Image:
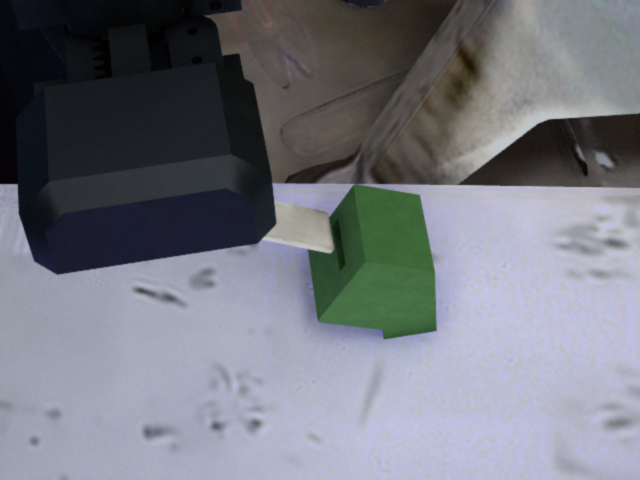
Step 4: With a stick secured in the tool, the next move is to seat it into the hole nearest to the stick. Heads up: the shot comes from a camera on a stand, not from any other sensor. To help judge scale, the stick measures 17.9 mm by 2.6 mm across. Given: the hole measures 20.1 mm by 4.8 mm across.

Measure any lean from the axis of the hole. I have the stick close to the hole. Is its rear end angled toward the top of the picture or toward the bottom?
Top
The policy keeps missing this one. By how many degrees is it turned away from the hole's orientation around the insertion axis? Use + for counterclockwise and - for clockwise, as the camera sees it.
5°
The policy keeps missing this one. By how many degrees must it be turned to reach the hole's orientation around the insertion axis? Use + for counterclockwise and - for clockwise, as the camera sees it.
-5°
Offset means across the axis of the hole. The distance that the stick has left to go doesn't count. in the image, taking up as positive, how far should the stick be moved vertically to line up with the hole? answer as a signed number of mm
-4 mm
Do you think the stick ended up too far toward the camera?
Yes
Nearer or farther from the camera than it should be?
nearer
